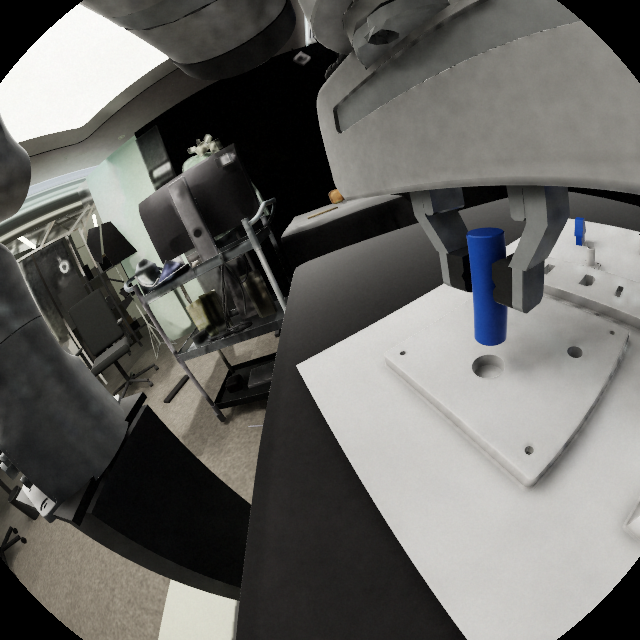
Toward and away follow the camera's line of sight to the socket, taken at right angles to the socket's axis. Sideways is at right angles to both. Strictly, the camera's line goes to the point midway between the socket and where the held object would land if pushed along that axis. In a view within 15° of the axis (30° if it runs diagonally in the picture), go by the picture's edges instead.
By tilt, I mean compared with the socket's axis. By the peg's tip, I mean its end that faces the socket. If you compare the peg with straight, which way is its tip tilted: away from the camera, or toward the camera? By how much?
Toward the camera, 3.1 degrees

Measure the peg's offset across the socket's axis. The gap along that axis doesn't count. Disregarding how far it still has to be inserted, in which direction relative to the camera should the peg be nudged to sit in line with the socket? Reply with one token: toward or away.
toward

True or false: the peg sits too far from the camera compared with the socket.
True

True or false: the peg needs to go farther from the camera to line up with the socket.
False

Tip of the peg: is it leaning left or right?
Left.

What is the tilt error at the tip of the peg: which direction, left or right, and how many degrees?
Left, 2.5°

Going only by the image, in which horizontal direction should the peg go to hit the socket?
Leftward

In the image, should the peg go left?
Yes

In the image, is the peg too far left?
No
